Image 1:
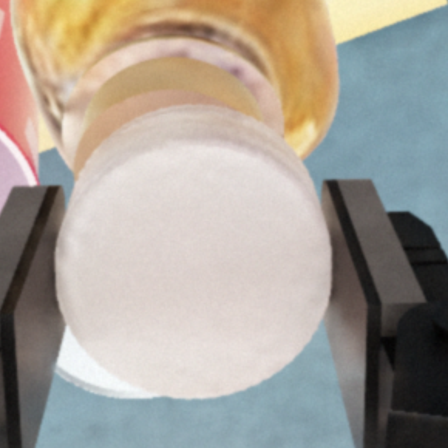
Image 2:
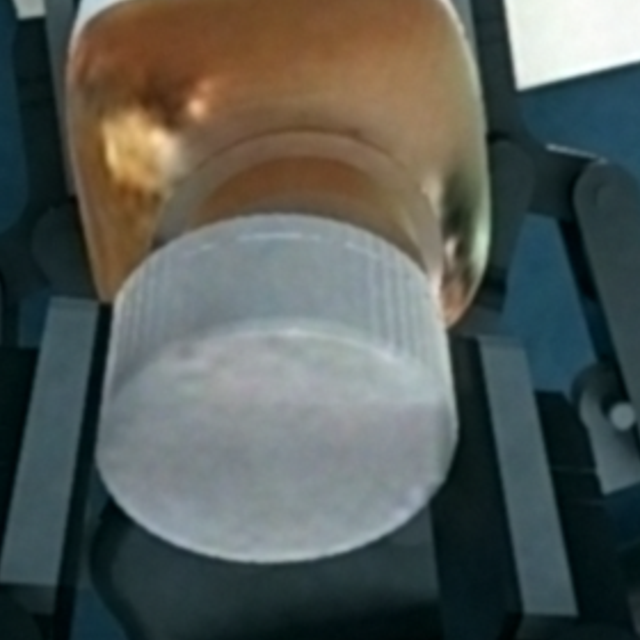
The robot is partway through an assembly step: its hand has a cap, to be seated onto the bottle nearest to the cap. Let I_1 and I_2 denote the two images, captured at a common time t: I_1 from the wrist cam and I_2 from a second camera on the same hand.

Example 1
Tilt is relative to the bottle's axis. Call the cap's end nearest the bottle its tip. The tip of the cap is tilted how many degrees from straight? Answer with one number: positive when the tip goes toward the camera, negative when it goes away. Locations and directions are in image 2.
+15.3°

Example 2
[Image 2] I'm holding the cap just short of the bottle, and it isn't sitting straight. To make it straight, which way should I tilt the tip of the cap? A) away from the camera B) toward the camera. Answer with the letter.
A

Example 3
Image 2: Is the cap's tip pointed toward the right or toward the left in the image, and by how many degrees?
Toward the right, 5.2°

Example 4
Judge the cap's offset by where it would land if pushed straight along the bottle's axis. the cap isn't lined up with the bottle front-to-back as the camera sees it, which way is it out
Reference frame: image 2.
forward, toward the camera

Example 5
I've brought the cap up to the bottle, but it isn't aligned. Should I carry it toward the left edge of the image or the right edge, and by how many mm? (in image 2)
The right edge, 3 mm

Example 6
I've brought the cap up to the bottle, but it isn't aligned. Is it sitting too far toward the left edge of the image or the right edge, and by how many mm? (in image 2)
The left edge, 3 mm
